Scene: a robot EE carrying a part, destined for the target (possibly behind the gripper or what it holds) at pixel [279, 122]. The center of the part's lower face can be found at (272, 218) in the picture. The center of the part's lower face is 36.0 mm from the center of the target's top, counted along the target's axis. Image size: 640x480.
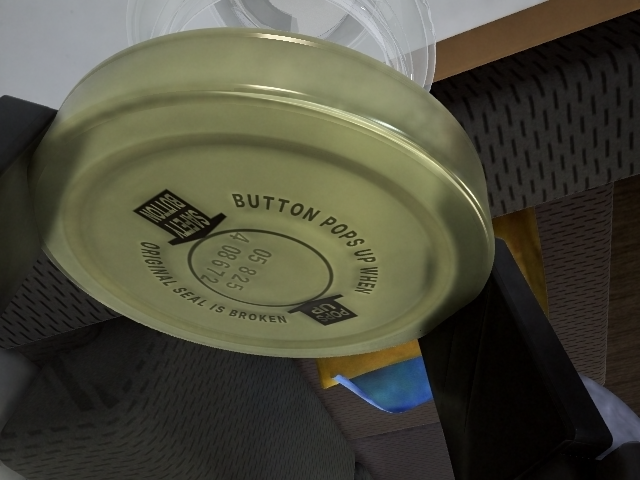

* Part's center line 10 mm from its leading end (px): (263, 271)
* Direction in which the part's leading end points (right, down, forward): [0.07, -0.81, 0.58]
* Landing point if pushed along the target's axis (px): (281, 121)
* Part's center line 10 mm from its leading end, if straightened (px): (268, 259)

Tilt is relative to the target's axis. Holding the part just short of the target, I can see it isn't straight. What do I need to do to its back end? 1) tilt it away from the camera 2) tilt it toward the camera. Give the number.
2

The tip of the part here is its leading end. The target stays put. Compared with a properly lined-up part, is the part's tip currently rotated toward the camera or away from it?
The tip is rotated 16° toward the camera.

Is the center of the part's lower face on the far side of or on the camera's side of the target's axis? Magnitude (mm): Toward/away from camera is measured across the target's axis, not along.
0 mm

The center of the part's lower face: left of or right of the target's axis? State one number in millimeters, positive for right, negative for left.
0
